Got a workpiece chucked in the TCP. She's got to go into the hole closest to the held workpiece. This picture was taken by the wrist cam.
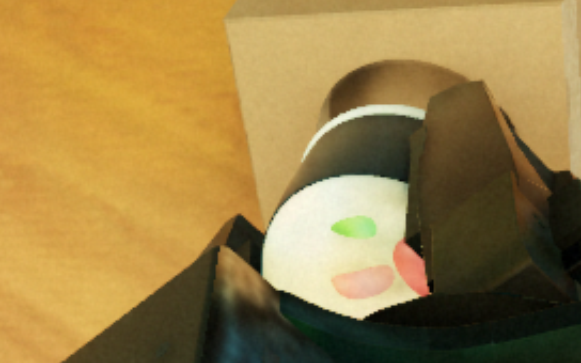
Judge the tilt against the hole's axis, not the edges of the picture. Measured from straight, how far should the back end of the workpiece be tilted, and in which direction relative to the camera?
5.4°, away from the camera
